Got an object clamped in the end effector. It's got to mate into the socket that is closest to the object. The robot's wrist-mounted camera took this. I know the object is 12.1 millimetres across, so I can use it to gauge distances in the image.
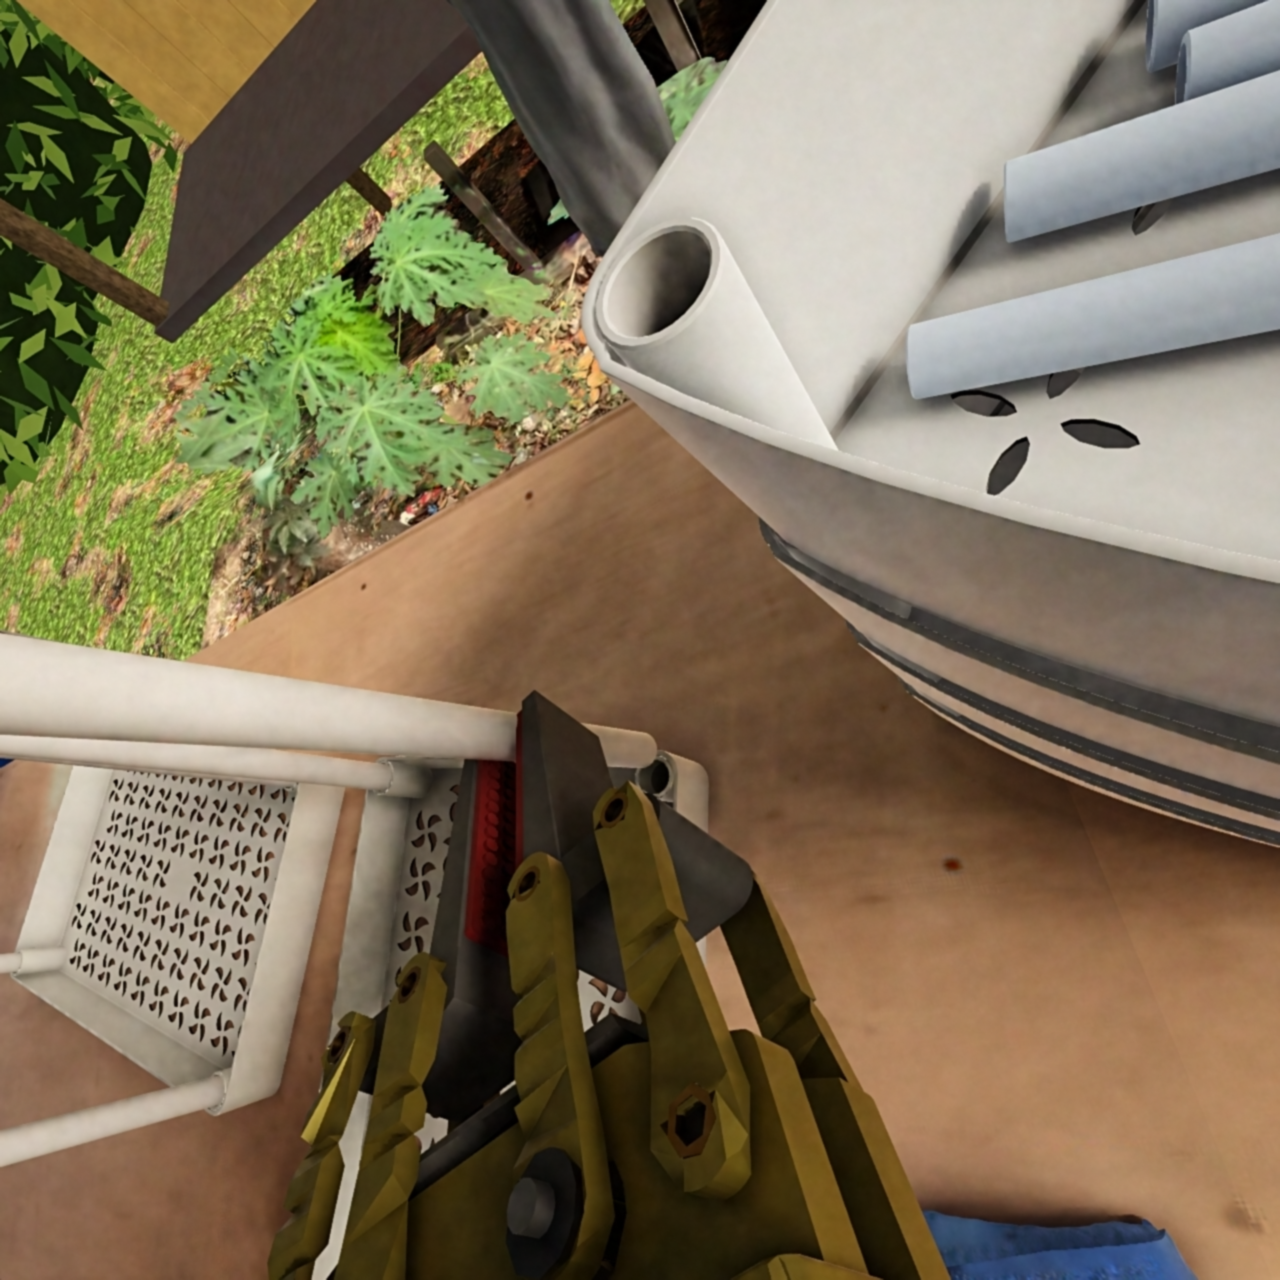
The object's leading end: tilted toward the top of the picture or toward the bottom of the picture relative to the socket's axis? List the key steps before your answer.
Leading end at (641, 750)
50 mm back along its center line: (561, 741)
If it were straight, that would be at (552, 728)
The difference has a component of 11.7 px toward the bottom of the picture
At about 3.57 px/mm, that's 11.7 / 3.57 = 3.3 mm
Its tail end leans asin(3.3 / 50) = 4° that way, so its leading end points toward the top of the picture
Answer: Up
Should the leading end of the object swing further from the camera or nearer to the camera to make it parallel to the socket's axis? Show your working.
If it were straight, the object would be seen about 32° from end-on
It's seen about 27° from end-on
Its tail end leans 32 - 27 = 5° nearer to the camera, so its leading end points further from the camera
Answer: Nearer
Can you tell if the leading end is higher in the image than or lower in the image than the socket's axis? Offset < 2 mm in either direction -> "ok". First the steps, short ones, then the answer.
Leading end at (641, 750), socket at (653, 776)
Gap along the axis ≈ 13.8 mm
Pushed straight in, it lands at (661, 754)
Its miss has a component of 22.8 px toward the top of the picture
Scale that way ≈ 2.8 px/mm
Offset = 22.8 / 2.8 = 8.1 mm
Answer: Higher
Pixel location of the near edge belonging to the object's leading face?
(657, 753)
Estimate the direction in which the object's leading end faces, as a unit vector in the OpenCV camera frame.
[0.46, 0.19, 0.87]
